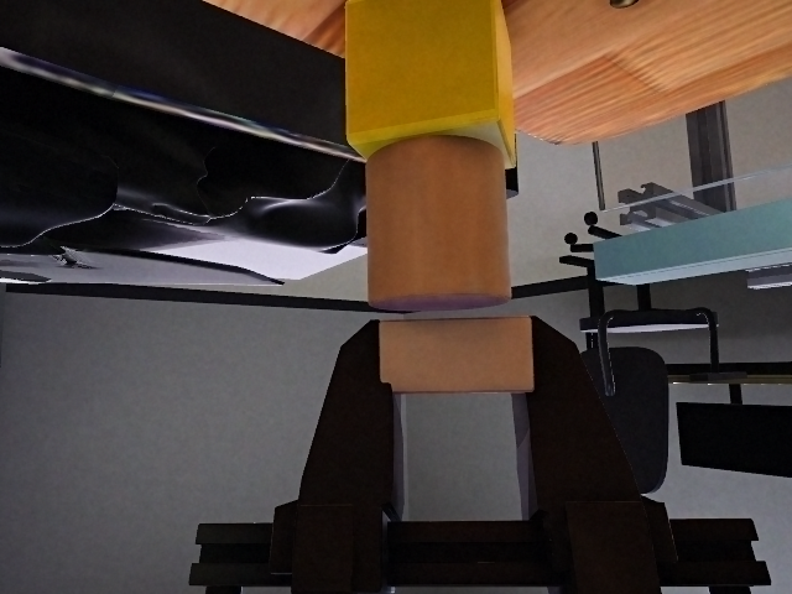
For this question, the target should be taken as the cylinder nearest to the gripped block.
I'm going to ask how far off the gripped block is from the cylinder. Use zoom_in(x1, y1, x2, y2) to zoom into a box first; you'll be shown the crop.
zoom_in(340, 230, 600, 490)
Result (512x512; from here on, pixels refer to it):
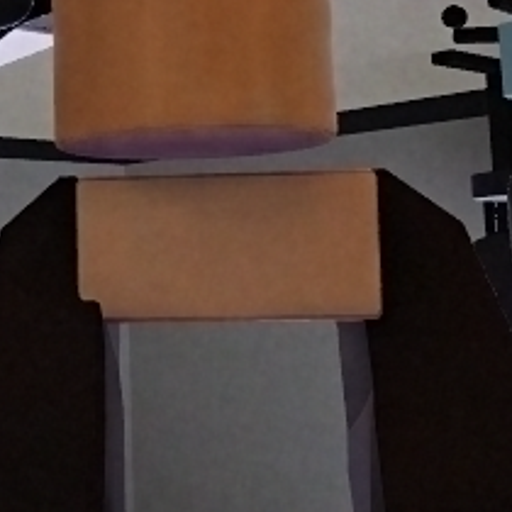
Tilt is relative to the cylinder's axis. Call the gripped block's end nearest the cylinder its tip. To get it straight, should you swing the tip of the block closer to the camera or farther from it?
closer
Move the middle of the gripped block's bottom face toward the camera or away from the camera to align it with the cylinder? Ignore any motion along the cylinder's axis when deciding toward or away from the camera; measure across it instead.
toward
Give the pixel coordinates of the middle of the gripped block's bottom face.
(224, 188)
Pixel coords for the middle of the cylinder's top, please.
(195, 146)
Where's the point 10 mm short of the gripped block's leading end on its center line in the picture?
(227, 278)
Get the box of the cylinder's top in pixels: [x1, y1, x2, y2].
[54, 127, 337, 160]
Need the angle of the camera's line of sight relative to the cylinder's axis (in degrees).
84°
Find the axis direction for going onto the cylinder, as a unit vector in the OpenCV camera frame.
[-0.02, -0.99, 0.13]
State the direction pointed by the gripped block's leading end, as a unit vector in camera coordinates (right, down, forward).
[-0.01, -0.99, 0.17]
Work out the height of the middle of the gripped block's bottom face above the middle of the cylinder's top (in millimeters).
4 mm
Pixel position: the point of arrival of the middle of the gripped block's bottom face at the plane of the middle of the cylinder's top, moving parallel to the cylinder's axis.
(223, 155)
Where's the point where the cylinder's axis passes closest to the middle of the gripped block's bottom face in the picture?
(196, 182)
